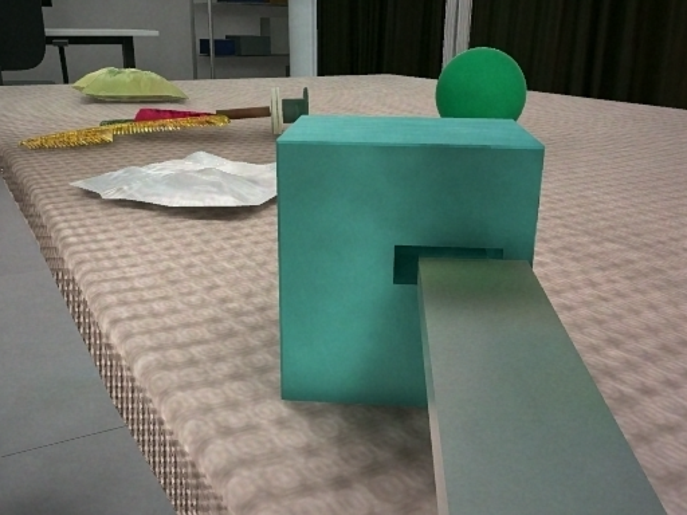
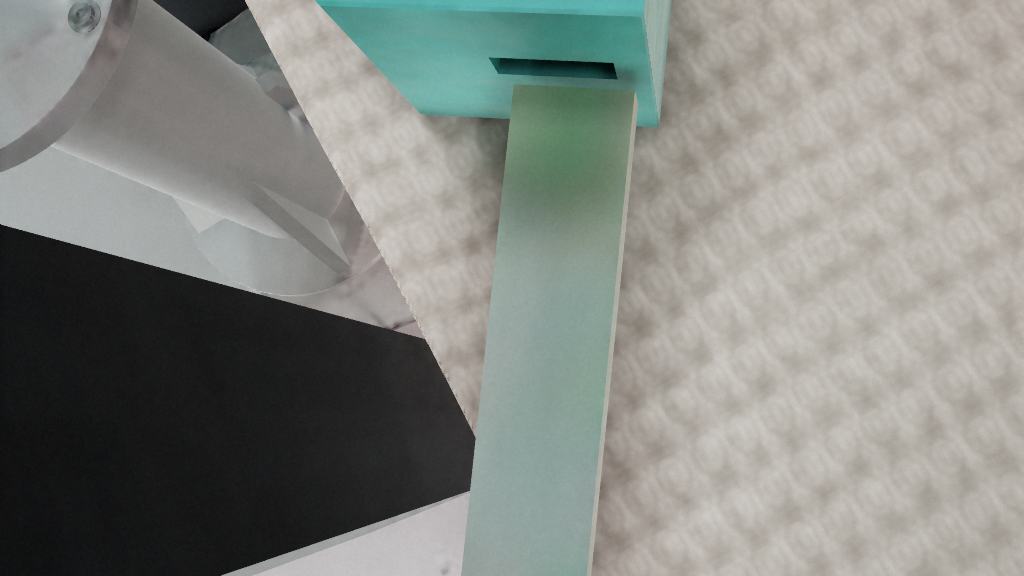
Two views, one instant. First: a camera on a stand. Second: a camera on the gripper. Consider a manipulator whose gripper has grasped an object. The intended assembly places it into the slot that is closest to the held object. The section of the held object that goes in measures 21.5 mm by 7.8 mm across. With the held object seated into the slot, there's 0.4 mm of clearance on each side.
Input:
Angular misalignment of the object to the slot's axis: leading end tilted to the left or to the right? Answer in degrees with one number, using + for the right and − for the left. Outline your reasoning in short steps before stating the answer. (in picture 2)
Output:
Leading end at (576,93)
50 mm back along its center line: (548,373)
If it were straight, that would be at (545,373)
The difference has a component of 2.3 px to the right
At about 5.79 px/mm, that's 2.3 / 5.79 = 0.4 mm
Its tail end leans asin(0.4 / 50) = 0° that way
So: 0
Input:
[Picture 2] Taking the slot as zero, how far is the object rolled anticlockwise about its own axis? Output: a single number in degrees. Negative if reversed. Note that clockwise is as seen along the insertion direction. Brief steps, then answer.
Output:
Across its leading end, its midline runs from (517,91) to (636,96)
Matched to the slot, that would run from (517,91) to (636,96)
So it's rolled about 0°
So: 0
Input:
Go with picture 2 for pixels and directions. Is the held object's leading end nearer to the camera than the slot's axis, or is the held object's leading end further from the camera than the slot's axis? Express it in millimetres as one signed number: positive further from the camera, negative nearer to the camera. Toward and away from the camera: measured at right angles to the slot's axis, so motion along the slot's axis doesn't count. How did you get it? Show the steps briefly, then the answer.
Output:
Picture 2: leading end at (576,93), slot at (553,68)
Picture 1: leading end at (471,276), slot at (447,266)
Let g be the gap along the axis, d the offset away from picture 2's camera, and s the offset to the right in picture 2
s ≈ 4.5 mm
In picture 2 it looks 3.9 mm out along the axis: 0.95 g + 0.33 d = 3.9
In picture 1 it looks 3.0 mm out along the axis: 0.34 g + 0.86 d + 0.38 s = 3.0
Solving: g = 4.2 mm, d = -0.1 mm
So: -0.1
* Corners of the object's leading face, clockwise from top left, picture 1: (418,257), (527,259), (523,296), (417,293)
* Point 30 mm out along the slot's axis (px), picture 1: (460,326)
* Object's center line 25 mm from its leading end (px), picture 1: (487,329)
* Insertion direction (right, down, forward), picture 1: [0.07, -0.32, 0.94]
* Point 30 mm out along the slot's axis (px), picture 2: (535,232)
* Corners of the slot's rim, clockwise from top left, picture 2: (488,57), (613,62), (617,79), (498,73)
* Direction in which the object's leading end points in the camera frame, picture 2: [0.11, -0.99, 0.10]
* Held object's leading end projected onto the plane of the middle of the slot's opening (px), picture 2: (579,70)
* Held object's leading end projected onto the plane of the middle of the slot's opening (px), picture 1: (469,269)
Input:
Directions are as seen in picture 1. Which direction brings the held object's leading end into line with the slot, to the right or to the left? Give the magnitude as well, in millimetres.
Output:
4.2 mm left
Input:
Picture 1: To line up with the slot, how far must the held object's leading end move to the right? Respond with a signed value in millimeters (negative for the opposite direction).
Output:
-4.2
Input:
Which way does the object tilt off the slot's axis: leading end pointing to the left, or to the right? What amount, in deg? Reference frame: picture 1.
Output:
0 degrees
